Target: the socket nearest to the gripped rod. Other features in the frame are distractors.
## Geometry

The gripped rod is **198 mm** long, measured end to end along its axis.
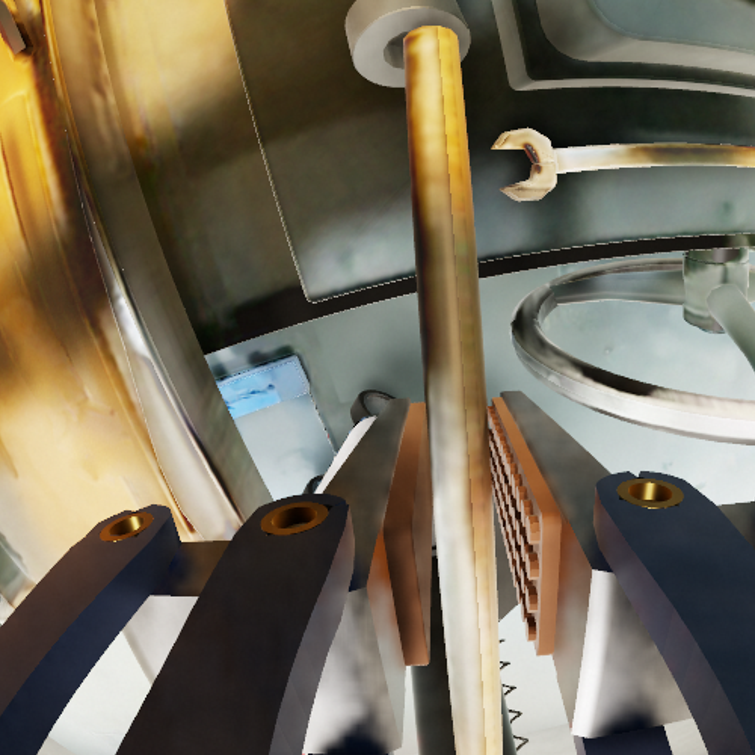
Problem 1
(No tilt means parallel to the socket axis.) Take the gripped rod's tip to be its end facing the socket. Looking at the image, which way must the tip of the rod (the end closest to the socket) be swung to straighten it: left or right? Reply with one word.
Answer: left
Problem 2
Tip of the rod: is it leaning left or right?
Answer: Right.
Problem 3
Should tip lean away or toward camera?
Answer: away
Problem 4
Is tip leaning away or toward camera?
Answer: toward
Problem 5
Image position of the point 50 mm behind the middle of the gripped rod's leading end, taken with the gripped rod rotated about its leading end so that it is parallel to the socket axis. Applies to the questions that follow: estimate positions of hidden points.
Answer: (484, 202)
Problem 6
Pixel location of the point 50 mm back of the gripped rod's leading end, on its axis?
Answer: (443, 221)
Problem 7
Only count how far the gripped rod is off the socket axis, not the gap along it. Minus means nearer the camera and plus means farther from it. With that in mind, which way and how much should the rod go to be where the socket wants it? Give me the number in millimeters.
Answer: +5 mm
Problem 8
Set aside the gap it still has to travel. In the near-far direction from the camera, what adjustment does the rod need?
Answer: Move it farther from the camera.
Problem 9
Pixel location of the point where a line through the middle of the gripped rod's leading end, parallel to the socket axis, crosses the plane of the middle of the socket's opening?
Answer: (426, 32)
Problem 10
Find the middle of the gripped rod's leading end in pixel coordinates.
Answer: (430, 41)
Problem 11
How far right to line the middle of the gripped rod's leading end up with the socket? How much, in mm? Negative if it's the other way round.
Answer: -5
